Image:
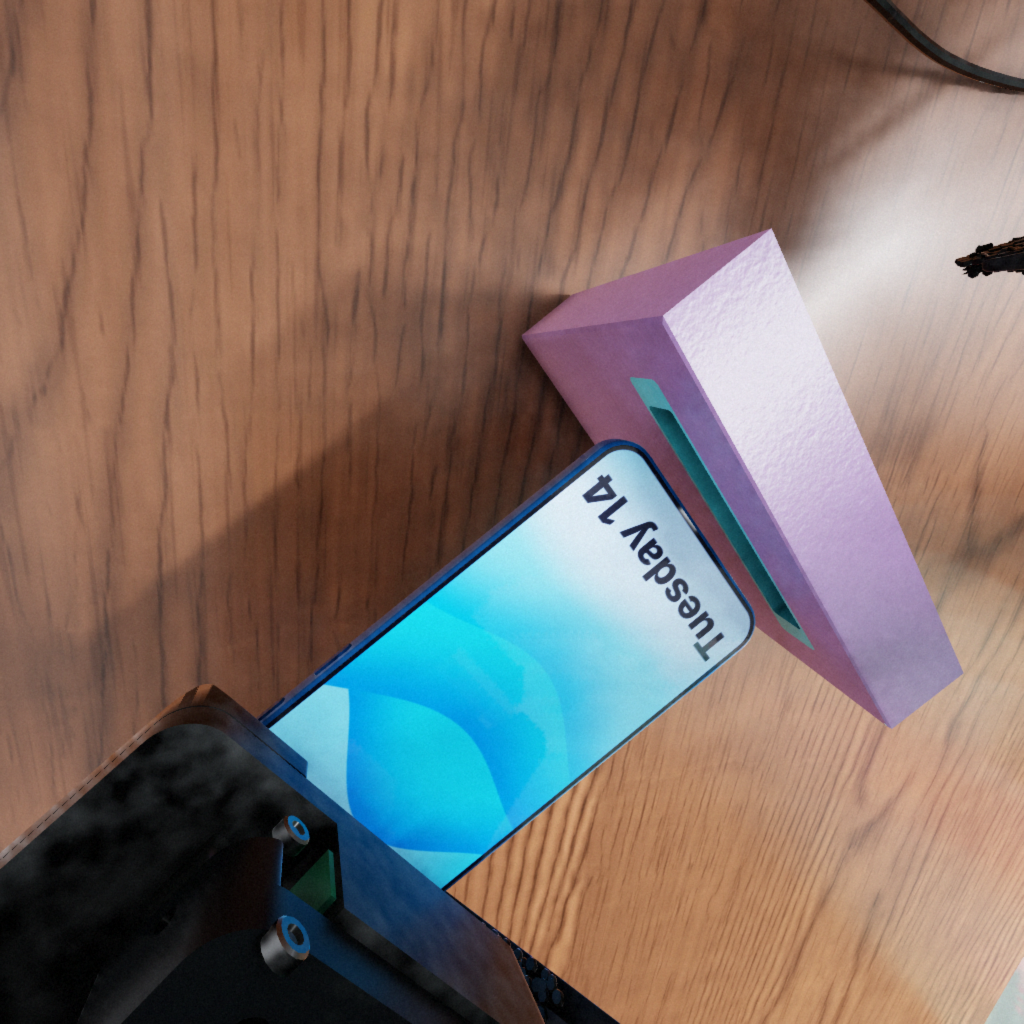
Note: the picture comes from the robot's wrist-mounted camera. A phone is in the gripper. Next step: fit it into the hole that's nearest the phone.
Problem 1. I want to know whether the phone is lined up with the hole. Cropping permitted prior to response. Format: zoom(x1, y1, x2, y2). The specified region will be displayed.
zoom(220, 290, 840, 910)
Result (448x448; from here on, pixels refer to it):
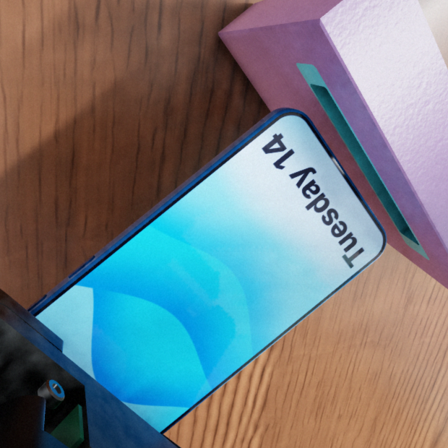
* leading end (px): (345, 174)
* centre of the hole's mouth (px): (368, 170)
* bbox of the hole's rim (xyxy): [309, 83, 420, 246]
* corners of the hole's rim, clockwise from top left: (309, 83), (325, 87), (420, 246), (400, 232)
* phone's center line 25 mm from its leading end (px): (295, 215)
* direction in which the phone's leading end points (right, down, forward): [0.78, -0.63, 0.01]

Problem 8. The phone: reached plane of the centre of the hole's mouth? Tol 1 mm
no
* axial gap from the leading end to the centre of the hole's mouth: 6.4 mm
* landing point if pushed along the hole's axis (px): (358, 164)

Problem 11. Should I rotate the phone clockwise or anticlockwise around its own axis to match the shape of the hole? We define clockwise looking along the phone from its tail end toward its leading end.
clockwise

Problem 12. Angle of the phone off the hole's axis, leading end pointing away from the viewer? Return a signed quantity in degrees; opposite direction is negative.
2

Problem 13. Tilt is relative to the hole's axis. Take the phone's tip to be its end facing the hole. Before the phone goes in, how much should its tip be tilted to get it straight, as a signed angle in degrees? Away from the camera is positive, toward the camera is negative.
-2°

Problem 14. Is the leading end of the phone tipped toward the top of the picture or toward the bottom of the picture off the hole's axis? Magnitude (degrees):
1° up

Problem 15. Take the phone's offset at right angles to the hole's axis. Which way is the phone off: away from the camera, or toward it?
away

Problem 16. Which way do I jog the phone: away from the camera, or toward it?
toward
